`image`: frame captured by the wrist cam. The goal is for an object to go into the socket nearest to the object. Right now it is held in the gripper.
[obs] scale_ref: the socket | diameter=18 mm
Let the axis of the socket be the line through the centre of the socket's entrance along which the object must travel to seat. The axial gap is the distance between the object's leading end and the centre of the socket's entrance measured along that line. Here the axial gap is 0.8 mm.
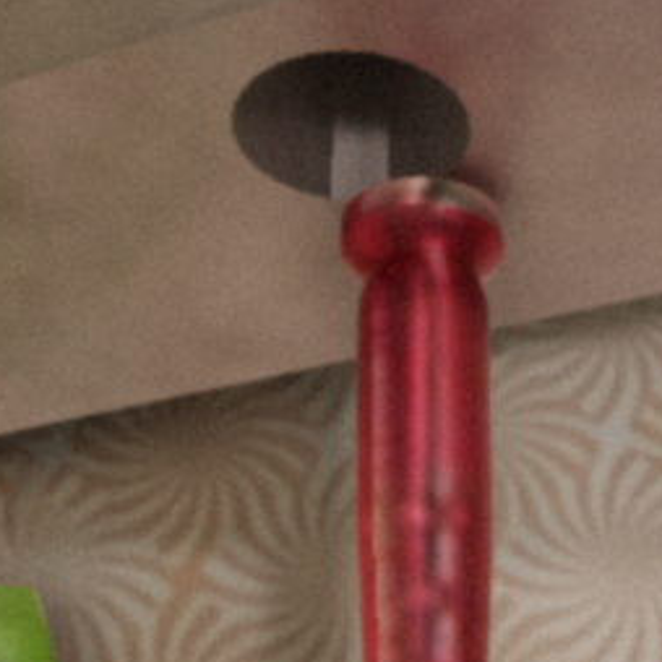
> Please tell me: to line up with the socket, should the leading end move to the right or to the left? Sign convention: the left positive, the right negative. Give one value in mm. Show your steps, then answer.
Leading end at (422, 216), socket at (351, 131)
Gap along the axis ≈ 0.8 mm
Pushed straight in, it lands at (422, 208)
Its miss has a component of 71.1 px to the right
Scale that way ≈ 12.6 px/mm
Offset = 71.1 / 12.6 = 5.6 mm
Final answer: +5.6
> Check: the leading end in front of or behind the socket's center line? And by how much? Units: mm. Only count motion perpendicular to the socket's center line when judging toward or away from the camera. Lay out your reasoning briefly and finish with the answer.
Leading end at (422, 216), socket at (351, 131)
Gap along the axis ≈ 0.8 mm
Pushed straight in, it lands at (422, 208)
Its miss has a component of 74.7 px away from the viewer
Scale that way ≈ 7.52 px/mm
Offset = 74.7 / 7.52 = 9.9 mm
Final answer: 9.9 mm behind
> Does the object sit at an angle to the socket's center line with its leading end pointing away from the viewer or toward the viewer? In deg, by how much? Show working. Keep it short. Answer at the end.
If it were straight, the object would be seen about 56° from end-on
It's seen about 55° from end-on
Its tail end leans 56 - 55 = 1° toward the viewer, so its leading end points away from the viewer
Final answer: 1 degree away
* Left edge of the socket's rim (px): (231, 128)
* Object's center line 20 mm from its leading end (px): (423, 433)
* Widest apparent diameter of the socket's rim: 240 px
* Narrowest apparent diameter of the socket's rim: 149 px
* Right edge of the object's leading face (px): (504, 218)
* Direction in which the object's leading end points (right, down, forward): [-0.02, -0.92, 0.39]
